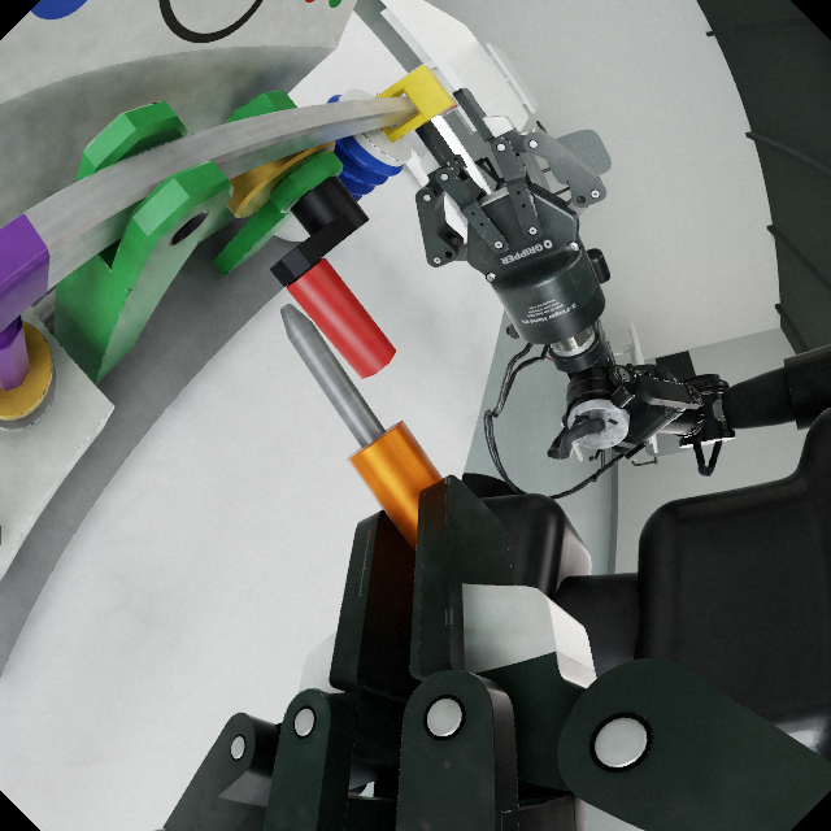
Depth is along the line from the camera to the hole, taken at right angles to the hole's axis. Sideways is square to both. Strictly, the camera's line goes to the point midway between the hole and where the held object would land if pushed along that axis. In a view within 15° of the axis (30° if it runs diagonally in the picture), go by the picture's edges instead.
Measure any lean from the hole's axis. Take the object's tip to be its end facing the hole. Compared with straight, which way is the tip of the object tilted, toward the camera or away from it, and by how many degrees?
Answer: Away from the camera, 25°
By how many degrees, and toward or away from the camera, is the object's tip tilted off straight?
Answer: 25 degrees, away from the camera.
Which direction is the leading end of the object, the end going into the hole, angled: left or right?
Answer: right
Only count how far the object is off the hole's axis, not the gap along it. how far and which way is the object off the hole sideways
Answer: 5.0 mm right
